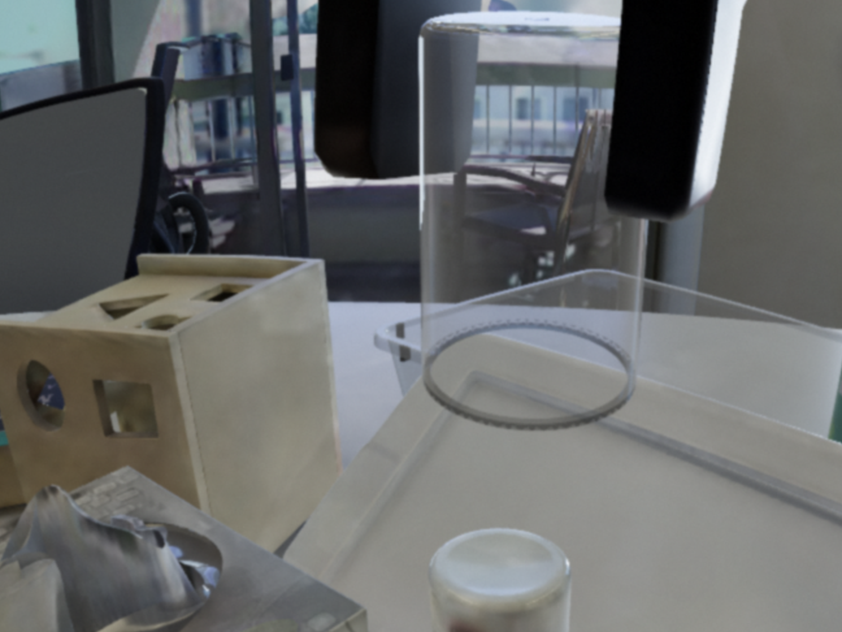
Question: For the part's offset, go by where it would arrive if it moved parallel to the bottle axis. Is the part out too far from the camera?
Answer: Yes
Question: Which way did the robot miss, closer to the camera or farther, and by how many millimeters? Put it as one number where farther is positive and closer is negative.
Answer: +7.3 mm
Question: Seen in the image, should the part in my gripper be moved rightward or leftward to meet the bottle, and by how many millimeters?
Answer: Leftward, 2.7 mm
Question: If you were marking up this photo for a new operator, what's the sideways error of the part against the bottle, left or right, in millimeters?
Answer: Right, 2.7 mm
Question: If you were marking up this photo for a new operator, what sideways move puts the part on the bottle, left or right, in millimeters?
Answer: Left, 2.7 mm
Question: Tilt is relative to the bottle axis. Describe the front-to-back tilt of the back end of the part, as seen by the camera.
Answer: Leaning toward the camera
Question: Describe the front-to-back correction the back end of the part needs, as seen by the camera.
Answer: Leaning away from the camera
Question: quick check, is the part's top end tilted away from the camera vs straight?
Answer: no
